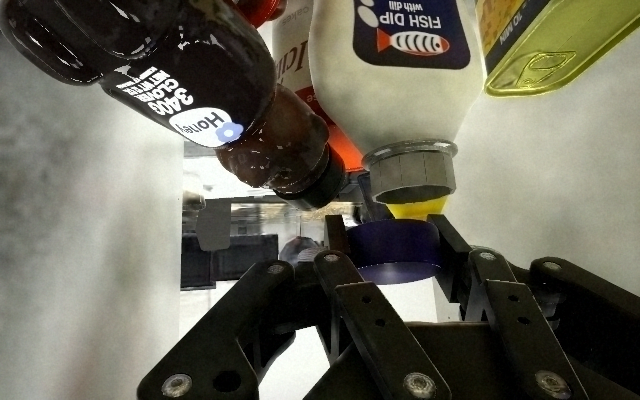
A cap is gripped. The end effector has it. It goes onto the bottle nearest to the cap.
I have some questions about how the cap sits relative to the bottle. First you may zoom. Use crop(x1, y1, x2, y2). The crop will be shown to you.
crop(260, 120, 530, 390)
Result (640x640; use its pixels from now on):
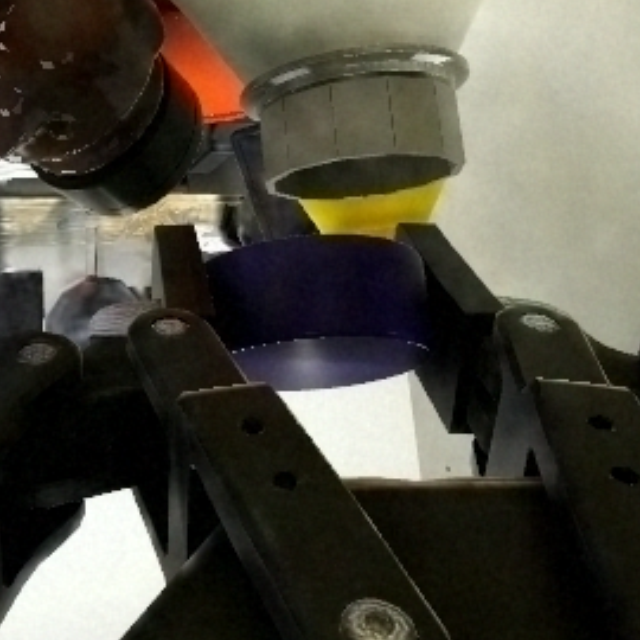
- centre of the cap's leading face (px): (303, 273)
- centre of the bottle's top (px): (362, 179)
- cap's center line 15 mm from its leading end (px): (311, 356)
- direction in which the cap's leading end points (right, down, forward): [-0.02, -0.91, 0.42]
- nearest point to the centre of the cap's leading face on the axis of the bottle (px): (372, 267)
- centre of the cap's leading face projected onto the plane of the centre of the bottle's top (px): (294, 185)
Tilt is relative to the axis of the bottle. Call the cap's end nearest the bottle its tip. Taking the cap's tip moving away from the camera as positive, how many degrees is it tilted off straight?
12°
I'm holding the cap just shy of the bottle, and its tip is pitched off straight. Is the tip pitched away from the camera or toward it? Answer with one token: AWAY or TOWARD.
AWAY
